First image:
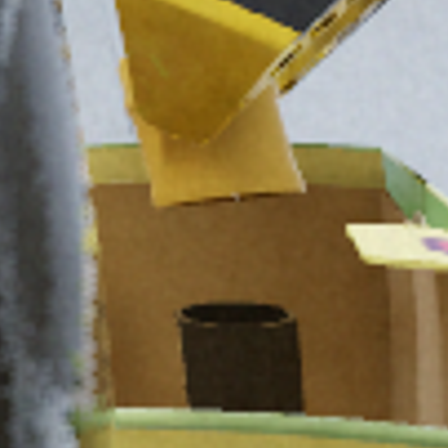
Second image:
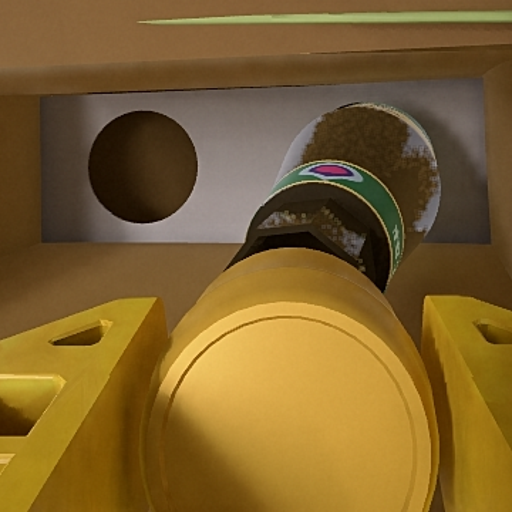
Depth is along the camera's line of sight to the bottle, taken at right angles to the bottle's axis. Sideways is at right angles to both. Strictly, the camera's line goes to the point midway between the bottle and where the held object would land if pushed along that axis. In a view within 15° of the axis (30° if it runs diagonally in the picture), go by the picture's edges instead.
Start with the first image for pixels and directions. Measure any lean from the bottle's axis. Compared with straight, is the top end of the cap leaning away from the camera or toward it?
Away
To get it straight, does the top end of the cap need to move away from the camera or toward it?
Toward
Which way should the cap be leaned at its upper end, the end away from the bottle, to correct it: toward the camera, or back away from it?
Toward the camera
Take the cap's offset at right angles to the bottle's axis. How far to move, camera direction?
4.7 mm toward the camera.
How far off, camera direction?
4.7 mm too far from the camera.
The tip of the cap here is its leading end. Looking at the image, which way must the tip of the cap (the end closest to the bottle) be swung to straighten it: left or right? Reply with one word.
left
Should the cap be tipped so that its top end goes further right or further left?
right
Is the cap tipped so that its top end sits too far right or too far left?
left
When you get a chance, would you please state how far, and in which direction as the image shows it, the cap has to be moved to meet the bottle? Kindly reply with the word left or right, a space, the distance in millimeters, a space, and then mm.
left 2.3 mm
